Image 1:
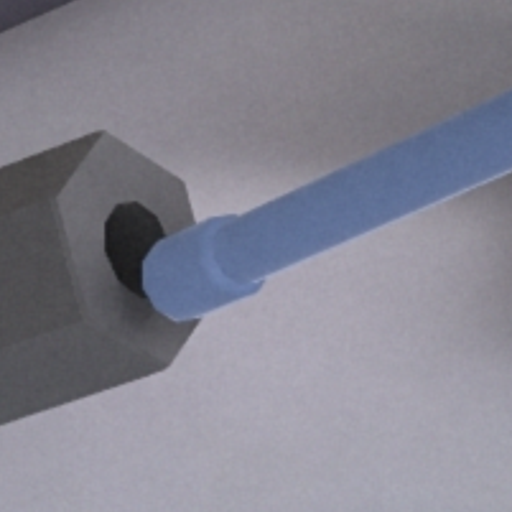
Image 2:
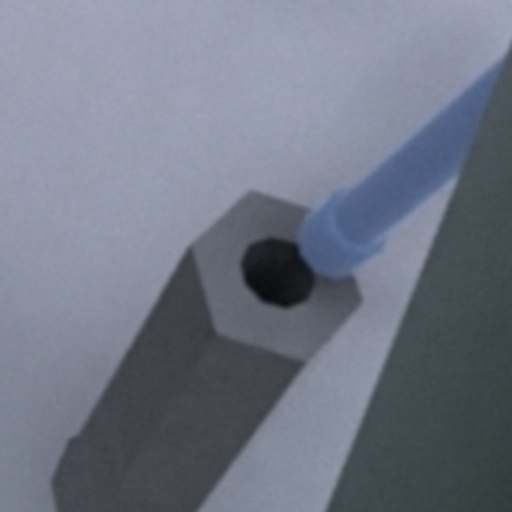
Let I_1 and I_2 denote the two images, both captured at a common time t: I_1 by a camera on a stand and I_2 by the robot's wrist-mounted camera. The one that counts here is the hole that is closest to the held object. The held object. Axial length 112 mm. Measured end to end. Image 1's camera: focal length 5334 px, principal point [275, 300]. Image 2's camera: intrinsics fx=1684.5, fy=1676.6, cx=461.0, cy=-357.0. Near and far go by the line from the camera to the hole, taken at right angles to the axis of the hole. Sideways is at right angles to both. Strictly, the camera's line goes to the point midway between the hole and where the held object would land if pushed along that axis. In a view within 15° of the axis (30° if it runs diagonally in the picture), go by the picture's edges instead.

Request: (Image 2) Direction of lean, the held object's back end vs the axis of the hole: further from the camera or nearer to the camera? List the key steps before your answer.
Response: If it were straight, the held object would be seen about 34° from end-on
It's seen about 29° from end-on
Its back end leans 34 - 29 = 5° nearer to the camera, so its leading end points further from the camera
Answer: nearer

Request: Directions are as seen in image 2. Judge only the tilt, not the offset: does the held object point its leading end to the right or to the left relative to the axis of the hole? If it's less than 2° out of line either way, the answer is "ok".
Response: left

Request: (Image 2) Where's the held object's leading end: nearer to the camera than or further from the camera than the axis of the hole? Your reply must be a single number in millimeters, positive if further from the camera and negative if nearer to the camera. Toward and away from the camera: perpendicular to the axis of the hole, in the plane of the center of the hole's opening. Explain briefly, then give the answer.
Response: Image 2: leading end at [327, 246], hole at [277, 272]
Image 1: leading end at [172, 283], hole at [137, 248]
Let g be the gap along the axis, d the offset away from image 2's camera, and s the offset to the right in image 2
s ≈ 2.7 mm
In image 2 it looks 4.9 mm out along the axis: 0.53 g + 0.85 d - 0.01 s = 4.9
In image 1 it looks 1.6 mm out along the axis: 0.8 g + 0.03 d - 0.6 s = 1.6
Solving: g = 3.9 mm, d = 3.4 mm
Answer: 3.4
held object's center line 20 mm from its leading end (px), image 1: [347, 196]
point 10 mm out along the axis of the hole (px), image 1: [236, 212]
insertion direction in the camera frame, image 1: [-0.77, 0.26, 0.58]
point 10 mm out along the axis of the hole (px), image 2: [309, 225]
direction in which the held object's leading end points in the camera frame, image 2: [-0.44, 0.57, 0.69]
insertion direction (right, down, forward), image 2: [-0.38, 0.70, 0.61]
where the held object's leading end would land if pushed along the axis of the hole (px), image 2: [315, 264]
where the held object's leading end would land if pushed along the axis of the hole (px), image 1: [133, 297]

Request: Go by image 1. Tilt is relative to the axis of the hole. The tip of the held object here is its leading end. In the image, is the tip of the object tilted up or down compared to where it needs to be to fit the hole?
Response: down

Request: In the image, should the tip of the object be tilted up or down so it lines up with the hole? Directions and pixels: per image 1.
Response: up

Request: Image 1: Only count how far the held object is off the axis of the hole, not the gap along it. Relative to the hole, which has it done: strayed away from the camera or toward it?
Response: toward
